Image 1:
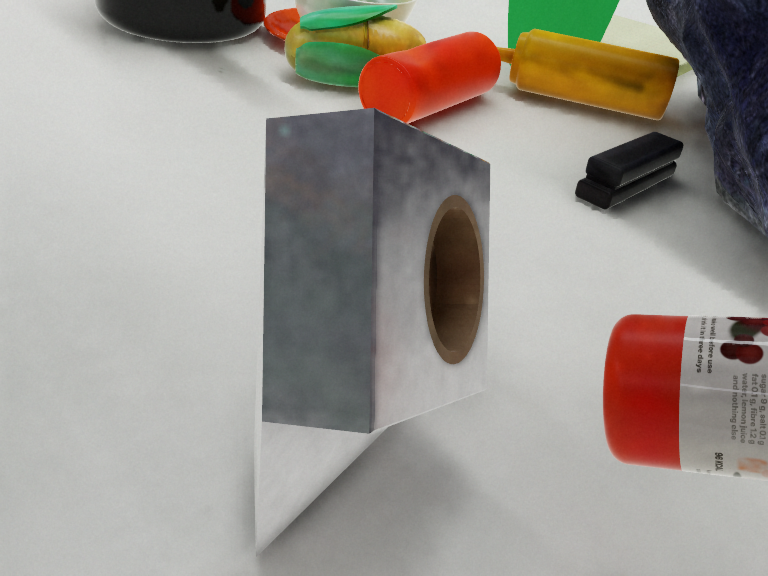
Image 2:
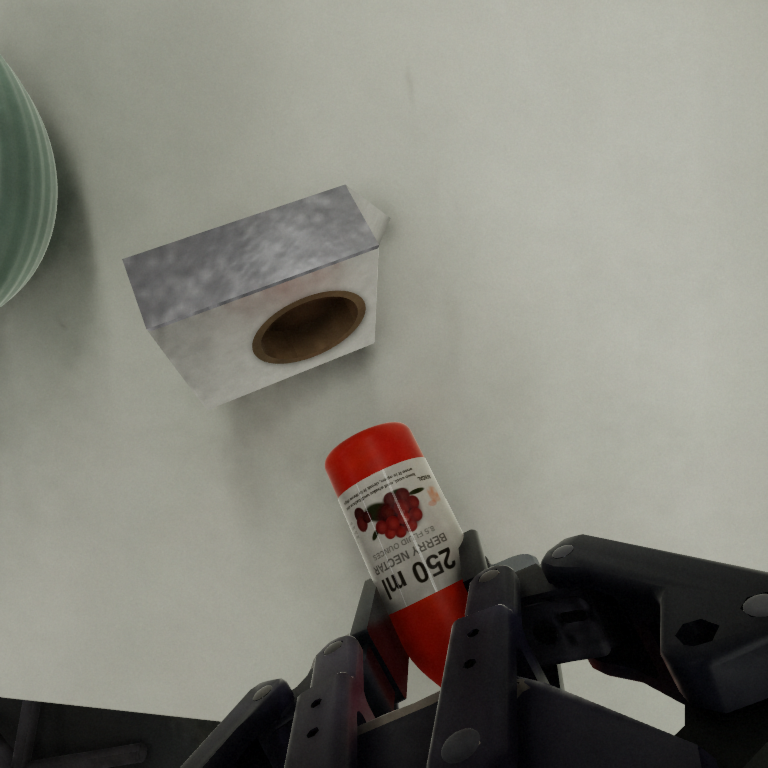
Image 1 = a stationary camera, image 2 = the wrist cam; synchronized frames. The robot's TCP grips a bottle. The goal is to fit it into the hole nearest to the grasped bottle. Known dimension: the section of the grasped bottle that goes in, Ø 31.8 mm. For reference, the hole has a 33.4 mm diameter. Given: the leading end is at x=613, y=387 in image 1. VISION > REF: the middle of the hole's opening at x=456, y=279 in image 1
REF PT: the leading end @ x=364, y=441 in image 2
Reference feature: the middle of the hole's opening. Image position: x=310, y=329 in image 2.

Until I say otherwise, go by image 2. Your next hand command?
Move the bottle 23 mm toward the camera. Then guide it straight in.

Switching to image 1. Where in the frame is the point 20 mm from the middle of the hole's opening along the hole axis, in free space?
x=542, y=280

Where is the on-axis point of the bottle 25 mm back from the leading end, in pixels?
x=741, y=396

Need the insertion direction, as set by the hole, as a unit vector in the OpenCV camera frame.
[-0.90, -0.02, 0.44]

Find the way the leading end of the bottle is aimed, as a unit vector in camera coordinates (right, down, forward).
[-0.90, -0.02, 0.44]

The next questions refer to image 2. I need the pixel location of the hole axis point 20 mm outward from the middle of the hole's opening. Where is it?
x=335, y=381

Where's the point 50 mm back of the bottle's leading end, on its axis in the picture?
x=430, y=582

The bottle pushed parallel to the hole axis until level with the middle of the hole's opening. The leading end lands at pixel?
x=324, y=356

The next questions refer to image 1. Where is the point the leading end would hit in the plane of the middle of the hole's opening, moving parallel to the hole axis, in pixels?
x=460, y=376

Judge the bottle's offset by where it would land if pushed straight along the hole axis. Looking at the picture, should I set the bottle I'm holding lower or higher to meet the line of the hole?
higher
